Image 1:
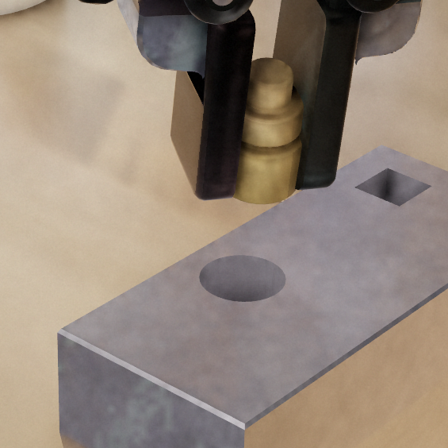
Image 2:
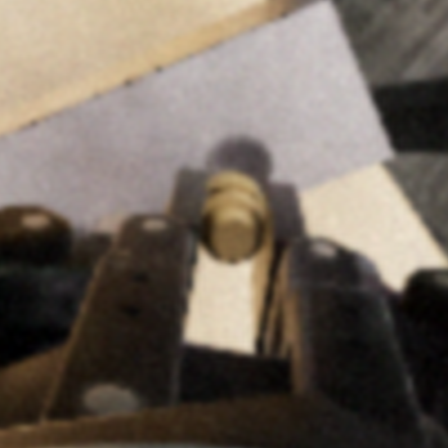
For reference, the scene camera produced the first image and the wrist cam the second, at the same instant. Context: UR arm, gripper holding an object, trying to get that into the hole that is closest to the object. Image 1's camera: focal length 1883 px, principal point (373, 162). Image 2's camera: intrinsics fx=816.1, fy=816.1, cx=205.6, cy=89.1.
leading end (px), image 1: (257, 177)
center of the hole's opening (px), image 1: (242, 278)
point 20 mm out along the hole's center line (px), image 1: (245, 183)
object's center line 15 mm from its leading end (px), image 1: (265, 112)
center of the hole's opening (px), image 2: (239, 166)
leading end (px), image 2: (229, 206)
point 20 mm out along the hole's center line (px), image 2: (240, 203)
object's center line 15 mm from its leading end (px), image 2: (231, 226)
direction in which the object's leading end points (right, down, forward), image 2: [0.00, -0.12, 0.99]
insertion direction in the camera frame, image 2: [0.02, -0.32, 0.95]
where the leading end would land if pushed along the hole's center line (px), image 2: (228, 167)
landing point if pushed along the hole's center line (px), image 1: (253, 273)
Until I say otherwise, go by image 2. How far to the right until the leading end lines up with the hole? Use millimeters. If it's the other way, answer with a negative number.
2
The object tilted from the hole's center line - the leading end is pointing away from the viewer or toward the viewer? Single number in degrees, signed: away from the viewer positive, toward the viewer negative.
12
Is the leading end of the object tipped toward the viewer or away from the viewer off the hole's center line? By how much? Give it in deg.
12° away
